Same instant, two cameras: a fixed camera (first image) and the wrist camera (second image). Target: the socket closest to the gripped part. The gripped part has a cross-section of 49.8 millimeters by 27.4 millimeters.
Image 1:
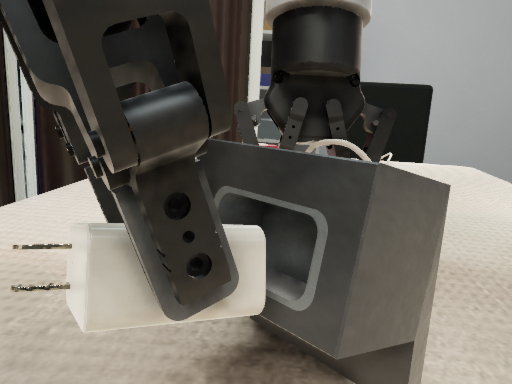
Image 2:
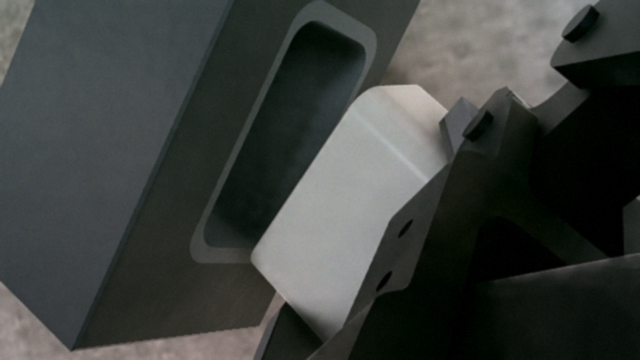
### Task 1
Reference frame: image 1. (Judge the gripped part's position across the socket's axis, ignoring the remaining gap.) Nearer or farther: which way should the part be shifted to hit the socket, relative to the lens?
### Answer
Nearer
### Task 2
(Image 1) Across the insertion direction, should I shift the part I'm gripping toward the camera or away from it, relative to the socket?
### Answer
I should shift it toward the camera.
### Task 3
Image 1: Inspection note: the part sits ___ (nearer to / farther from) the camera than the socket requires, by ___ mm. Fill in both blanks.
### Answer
Farther from, 4.5 mm
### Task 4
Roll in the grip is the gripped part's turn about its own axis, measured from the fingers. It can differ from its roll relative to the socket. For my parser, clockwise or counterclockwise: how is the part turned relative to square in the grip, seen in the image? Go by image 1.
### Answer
counterclockwise
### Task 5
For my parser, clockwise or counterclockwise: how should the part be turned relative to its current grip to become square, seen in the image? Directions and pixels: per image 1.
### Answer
clockwise
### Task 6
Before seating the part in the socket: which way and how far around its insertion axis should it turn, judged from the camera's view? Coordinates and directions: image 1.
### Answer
clockwise 12°
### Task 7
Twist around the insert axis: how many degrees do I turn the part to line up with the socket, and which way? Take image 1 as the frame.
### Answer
12°, clockwise
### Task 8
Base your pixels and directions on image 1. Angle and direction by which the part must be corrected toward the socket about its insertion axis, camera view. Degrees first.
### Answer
12° clockwise
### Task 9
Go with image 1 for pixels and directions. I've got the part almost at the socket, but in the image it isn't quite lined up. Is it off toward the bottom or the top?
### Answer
bottom
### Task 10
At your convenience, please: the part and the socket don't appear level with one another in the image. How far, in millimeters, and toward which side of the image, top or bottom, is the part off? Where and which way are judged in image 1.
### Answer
Toward the bottom, 8.1 mm
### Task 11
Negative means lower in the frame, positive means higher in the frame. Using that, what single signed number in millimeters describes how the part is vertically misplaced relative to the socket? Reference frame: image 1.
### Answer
-8.1 mm
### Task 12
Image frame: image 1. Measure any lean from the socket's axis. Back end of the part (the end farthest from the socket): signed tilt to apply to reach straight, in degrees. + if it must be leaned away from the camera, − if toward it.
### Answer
-15°
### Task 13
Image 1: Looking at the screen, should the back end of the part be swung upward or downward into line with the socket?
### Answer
upward
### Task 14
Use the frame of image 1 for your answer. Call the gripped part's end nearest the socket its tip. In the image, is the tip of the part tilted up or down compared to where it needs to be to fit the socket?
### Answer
up
